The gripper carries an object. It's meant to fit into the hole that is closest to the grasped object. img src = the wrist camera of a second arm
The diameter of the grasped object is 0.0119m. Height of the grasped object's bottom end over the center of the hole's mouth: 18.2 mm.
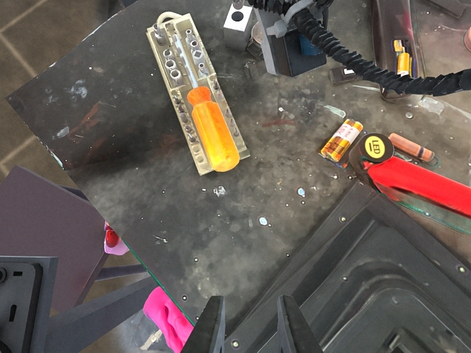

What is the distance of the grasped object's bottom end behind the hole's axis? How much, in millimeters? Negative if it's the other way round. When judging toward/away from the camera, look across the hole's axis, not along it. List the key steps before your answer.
Bottom at [237, 4], hole at [237, 16]
Gap along the axis ≈ 18.2 mm
Pushed straight in, it lands at [238, 18]
Its miss has a component of 2.0 px toward the viewer
Scale that way ≈ 0.72 px/mm
Offset = 2.0 / 0.72 = 2.8 mm
=> -2.8
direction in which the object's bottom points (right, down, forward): [-0.07, -0.03, 1.00]
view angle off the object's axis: 32°
